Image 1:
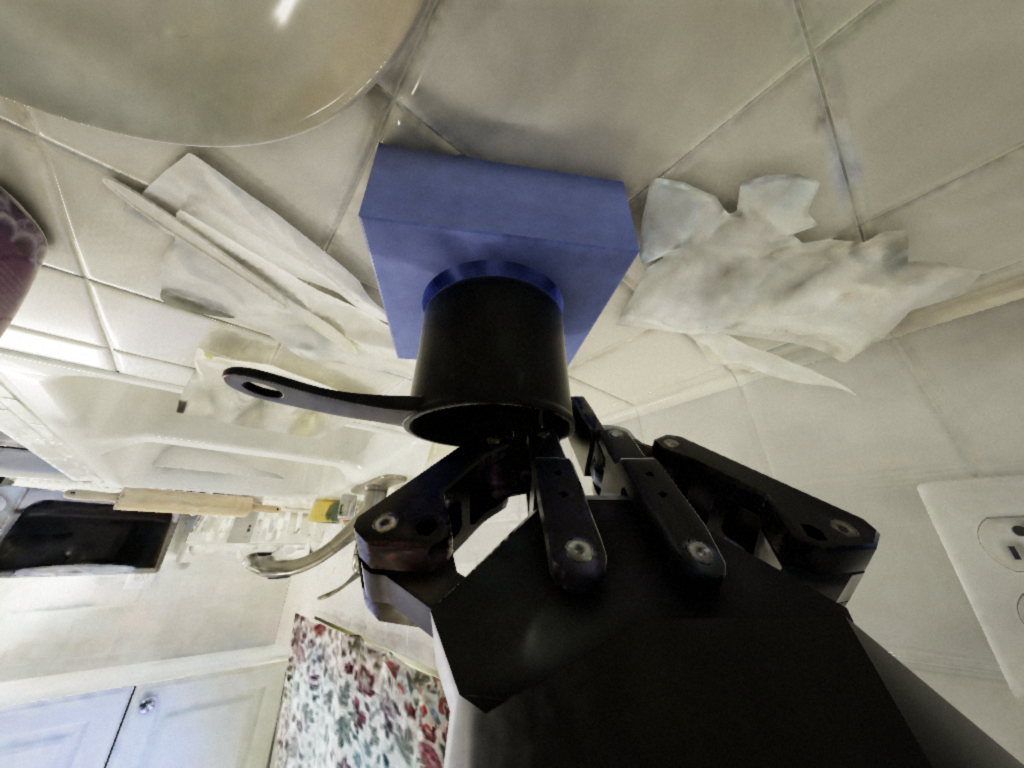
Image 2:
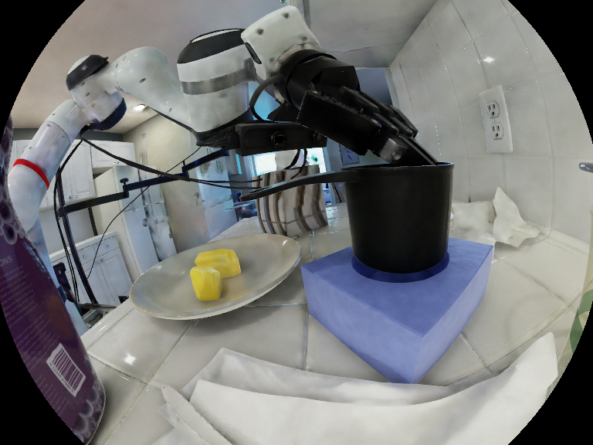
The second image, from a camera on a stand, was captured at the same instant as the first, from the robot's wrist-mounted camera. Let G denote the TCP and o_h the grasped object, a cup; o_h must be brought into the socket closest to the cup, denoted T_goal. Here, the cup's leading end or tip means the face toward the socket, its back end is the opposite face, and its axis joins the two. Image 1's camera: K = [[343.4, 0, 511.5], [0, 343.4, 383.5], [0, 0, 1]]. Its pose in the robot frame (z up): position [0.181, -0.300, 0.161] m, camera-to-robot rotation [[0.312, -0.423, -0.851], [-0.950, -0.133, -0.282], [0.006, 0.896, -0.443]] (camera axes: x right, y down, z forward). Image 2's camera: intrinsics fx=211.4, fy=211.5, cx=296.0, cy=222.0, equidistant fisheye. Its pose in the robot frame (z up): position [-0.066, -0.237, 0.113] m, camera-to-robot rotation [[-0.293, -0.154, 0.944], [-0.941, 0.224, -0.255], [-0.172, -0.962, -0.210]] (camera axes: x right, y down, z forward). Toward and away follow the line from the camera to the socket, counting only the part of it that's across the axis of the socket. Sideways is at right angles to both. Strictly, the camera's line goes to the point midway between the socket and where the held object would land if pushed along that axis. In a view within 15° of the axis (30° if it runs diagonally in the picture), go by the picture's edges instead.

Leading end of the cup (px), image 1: [493, 317]
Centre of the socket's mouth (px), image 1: [493, 313]
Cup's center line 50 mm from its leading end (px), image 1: [493, 407]
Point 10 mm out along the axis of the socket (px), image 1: [493, 328]
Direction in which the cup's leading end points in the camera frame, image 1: [-0.02, -0.92, 0.40]
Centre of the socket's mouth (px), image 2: [400, 256]
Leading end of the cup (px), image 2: [399, 252]
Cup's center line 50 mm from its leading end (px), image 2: [399, 182]
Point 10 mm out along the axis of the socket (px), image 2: [400, 243]
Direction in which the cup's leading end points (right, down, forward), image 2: [0.14, 0.96, 0.24]
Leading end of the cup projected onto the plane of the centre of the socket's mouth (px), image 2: [400, 256]
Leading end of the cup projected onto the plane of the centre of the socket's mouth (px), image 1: [493, 312]

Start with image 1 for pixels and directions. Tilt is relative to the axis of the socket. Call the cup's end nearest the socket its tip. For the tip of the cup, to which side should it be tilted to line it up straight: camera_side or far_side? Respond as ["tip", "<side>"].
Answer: ["tip", "far_side"]

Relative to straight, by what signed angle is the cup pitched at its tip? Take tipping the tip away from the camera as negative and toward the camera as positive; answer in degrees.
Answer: +3°

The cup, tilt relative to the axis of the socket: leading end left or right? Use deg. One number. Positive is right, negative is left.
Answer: -1

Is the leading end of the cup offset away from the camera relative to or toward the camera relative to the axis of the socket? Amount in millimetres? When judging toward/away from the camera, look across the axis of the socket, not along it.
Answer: Toward, 0.8 mm

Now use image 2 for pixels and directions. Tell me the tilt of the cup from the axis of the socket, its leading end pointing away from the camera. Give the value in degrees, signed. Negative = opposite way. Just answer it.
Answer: 1
